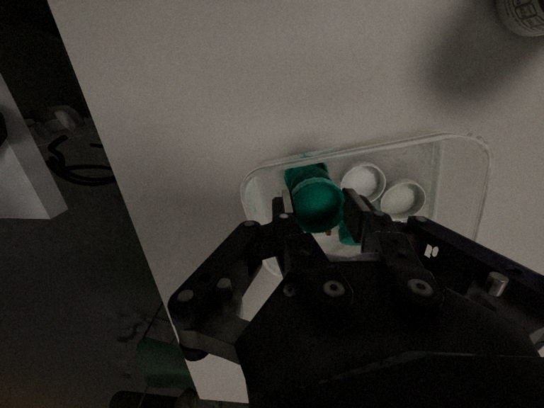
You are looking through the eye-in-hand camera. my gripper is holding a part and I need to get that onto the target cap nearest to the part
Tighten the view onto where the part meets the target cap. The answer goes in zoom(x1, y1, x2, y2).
zoom(260, 150, 370, 260)
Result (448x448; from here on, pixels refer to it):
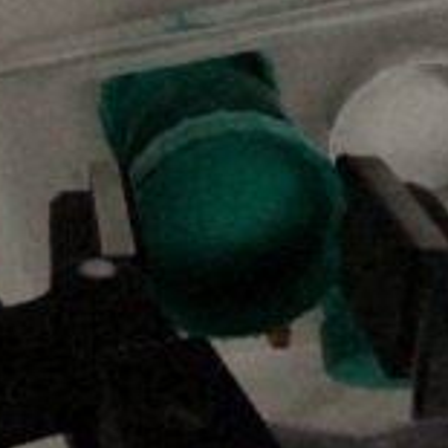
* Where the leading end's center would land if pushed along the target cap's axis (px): (211, 136)
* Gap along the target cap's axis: 34.1 mm
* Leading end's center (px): (224, 210)
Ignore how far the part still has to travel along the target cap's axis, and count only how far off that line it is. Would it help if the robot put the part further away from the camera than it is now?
Yes
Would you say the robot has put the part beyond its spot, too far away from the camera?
No
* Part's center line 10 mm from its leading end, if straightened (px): (228, 237)
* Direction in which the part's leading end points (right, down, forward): [0.00, -0.45, 0.89]
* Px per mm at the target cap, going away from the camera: 4.2
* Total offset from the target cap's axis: 7.3 mm
